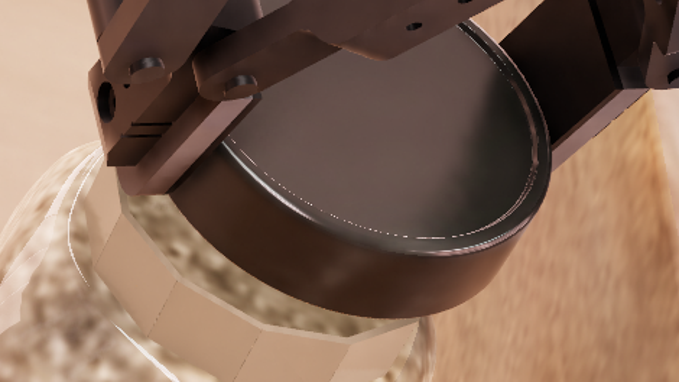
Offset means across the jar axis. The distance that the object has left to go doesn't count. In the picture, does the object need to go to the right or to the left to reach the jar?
It needs to go to the left.
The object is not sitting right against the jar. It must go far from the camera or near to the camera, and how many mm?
Near to the camera, by 8 mm.
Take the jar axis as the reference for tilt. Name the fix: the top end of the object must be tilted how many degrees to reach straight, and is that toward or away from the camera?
4 degrees away from the camera
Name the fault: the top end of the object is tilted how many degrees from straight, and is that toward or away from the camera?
4 degrees toward the camera
